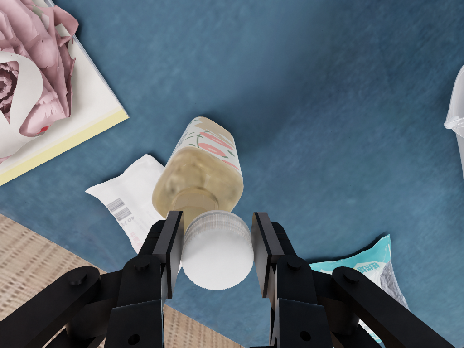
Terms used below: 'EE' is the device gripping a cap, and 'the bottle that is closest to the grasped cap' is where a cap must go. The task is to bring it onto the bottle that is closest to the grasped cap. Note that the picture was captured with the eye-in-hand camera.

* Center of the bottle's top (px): (191, 229)
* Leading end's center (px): (217, 240)
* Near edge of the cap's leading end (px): (220, 209)
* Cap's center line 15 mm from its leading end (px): (217, 256)
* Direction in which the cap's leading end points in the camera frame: [-0.06, -0.27, 0.96]
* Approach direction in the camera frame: [-0.06, -0.39, 0.92]
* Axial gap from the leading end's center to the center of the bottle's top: 5.4 mm
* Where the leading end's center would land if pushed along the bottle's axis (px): (217, 234)
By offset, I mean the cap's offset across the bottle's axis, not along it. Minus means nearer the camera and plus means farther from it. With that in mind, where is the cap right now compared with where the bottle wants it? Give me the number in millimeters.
+2.4 mm
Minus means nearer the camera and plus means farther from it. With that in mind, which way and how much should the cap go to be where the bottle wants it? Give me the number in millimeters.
-2.4 mm
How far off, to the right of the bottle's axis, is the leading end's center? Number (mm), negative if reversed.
+15.2
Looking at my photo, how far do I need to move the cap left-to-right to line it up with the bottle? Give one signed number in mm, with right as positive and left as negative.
-15.2 mm
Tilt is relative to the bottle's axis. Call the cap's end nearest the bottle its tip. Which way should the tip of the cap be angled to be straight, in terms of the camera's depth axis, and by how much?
Toward the camera, 8°
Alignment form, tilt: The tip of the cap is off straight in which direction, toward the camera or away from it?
The tip is off straight by 8° away from the camera.
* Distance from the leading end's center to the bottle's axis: 15.4 mm
